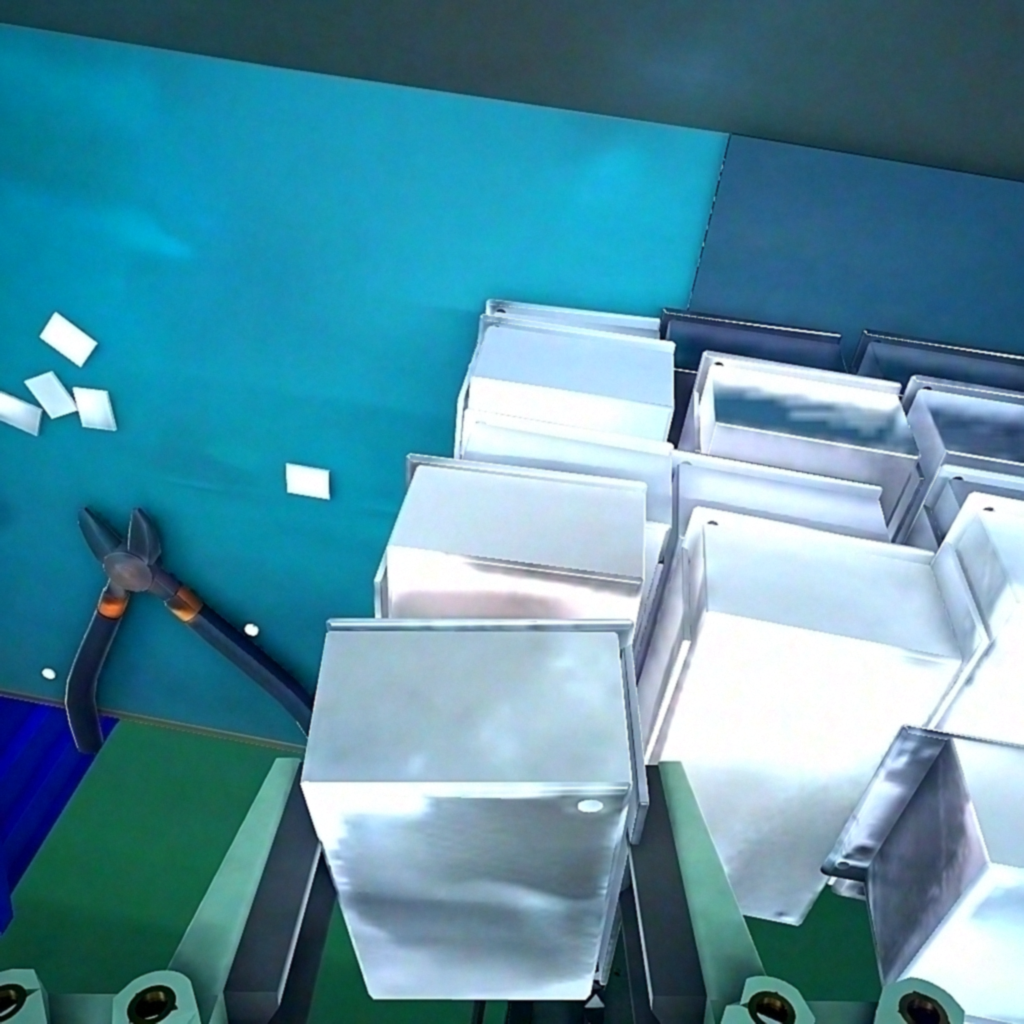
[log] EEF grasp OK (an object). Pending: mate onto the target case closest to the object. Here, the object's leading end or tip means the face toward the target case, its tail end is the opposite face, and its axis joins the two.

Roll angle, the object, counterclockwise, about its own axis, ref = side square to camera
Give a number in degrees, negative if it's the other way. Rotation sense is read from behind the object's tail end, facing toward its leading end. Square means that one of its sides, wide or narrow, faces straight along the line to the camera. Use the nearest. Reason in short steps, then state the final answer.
Across its leading end, its midline runs from (360, 769) to (610, 770)
Square to the camera, that would run from (359, 768) to (610, 772)
So it's rolled about 2° counterclockwise
Answer: 2
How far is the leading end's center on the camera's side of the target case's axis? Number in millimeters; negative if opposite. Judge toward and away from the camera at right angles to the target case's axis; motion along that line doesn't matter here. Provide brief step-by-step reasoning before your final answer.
Leading end at (485, 770), target case at (491, 733)
Gap along the axis ≈ 12.0 mm
Pushed straight on, it lands at (494, 726)
Its miss has a component of 7.3 px towards the camera
Scale that way ≈ 2.87 px/mm
Offset = 7.3 / 2.87 = 2.5 mm
Answer: 2.5
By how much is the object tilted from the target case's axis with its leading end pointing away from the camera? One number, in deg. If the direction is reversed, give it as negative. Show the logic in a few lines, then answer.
If it were straight, the object would be seen about 53° from end-on
It's seen about 61° from end-on
Its tail end leans 61 - 53 = 8° away from the camera, so its leading end points towards the camera
Answer: -8
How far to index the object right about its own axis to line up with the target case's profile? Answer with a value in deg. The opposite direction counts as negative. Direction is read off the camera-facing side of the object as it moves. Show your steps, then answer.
Across its leading end, its midline runs from (360, 769) to (610, 770)
Matched to the target case, that would run from (359, 767) to (609, 773)
So it's rolled about 2° left
Answer: 2
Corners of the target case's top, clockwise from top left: (368, 548), (641, 585), (586, 875), (382, 842)
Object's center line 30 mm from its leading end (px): (482, 912)
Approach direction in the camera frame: [0.14, -0.60, 0.79]
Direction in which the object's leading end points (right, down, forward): [0.00, -0.72, 0.70]
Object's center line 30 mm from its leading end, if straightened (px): (459, 899)
